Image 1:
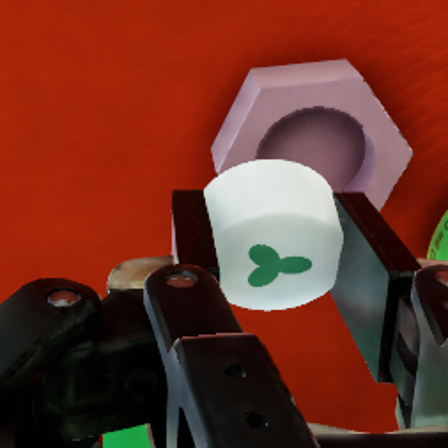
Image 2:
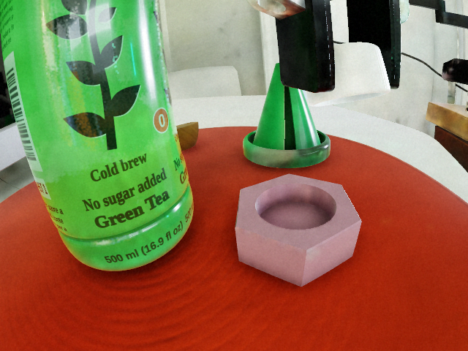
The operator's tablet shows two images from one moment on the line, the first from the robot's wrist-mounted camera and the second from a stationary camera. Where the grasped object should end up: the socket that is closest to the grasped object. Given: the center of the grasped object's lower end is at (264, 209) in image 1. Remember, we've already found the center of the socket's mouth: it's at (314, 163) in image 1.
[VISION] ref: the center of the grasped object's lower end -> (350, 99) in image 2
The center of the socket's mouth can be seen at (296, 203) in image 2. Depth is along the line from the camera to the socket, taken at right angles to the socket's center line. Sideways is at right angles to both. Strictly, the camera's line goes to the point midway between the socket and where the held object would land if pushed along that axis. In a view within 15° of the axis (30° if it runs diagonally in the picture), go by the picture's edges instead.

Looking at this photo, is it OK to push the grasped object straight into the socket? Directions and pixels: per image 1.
Not yet. Tilt the grasped object's tail end 7° right and 18° toward the camera, pivoting on its leading end. Shift the grasped object 15.5 mm right and 12.6 mm away from the camera. Then slide it straight in.
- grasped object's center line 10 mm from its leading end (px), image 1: (270, 242)
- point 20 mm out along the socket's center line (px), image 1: (331, 194)
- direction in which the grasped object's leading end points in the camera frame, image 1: [0.01, -0.60, 0.80]
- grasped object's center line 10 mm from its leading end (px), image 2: (343, 72)
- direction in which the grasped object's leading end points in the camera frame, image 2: [0.21, 0.97, 0.14]
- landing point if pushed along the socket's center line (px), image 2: (341, 196)
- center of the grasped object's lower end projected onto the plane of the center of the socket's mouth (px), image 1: (243, 145)
